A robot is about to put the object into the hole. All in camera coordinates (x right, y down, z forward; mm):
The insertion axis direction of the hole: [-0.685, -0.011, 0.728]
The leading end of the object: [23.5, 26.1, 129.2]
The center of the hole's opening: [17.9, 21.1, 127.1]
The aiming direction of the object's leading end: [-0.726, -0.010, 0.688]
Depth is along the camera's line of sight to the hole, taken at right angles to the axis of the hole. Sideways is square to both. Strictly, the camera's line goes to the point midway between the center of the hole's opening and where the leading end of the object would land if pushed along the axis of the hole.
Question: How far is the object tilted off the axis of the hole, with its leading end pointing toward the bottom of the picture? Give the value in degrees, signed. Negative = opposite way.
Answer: 1
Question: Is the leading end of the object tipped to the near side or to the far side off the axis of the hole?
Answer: near side
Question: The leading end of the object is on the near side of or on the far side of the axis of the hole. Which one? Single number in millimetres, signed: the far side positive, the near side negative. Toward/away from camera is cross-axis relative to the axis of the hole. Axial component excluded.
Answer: 6.5
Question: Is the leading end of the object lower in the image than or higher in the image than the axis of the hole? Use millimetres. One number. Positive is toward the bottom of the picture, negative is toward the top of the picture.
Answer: 3.6
